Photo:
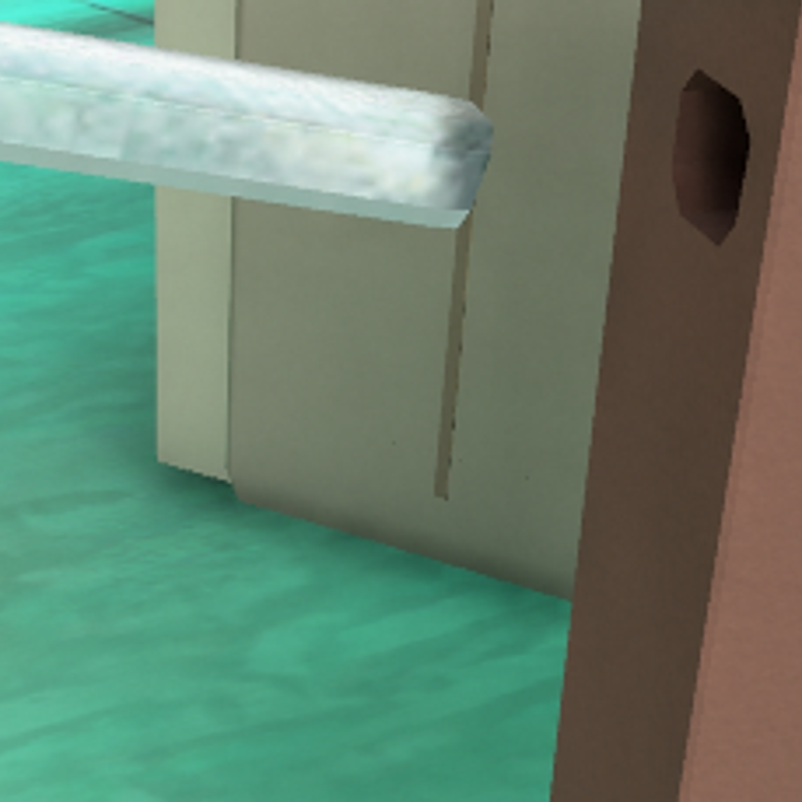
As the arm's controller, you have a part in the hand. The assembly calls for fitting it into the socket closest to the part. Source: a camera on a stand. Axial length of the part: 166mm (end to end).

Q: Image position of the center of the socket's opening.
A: x=708, y=158
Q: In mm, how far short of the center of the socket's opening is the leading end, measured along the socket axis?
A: 13.1 mm
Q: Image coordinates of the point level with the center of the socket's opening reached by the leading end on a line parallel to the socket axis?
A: x=670, y=147
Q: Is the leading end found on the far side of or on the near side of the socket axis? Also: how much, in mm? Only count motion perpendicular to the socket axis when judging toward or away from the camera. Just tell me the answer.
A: Far side, 6.5 mm
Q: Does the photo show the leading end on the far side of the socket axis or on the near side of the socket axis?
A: Far side
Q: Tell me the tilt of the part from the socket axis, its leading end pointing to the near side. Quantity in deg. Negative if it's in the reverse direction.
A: -5
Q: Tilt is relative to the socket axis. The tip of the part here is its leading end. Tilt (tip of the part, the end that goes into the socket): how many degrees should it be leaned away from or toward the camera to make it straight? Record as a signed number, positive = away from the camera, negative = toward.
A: -5°
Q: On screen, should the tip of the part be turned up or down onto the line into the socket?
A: up
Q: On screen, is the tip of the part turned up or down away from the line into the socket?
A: down
